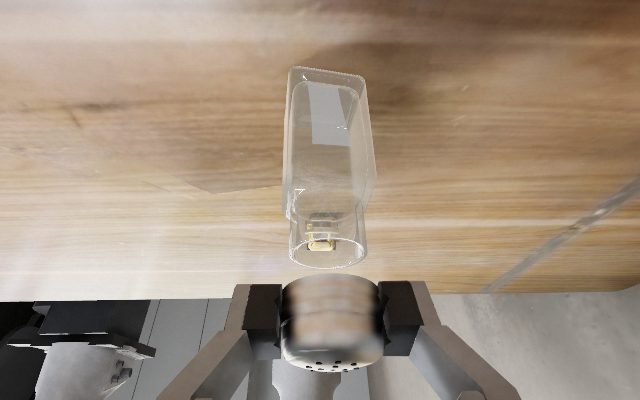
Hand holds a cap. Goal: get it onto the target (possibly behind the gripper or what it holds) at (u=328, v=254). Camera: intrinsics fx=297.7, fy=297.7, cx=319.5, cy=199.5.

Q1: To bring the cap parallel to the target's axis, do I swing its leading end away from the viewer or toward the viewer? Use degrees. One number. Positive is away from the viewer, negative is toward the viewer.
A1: -4.8

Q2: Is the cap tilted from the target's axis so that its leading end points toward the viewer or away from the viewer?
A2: Away

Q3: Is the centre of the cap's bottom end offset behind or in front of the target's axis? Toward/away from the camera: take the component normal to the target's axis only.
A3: In front

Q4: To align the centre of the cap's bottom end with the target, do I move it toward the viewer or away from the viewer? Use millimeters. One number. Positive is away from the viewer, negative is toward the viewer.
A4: 3.9
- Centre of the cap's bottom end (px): (330, 294)
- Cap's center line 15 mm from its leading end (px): (331, 342)
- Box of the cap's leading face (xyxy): [281, 273, 378, 311]
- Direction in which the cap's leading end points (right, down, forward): [-0.01, -0.77, 0.64]
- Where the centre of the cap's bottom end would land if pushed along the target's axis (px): (328, 250)
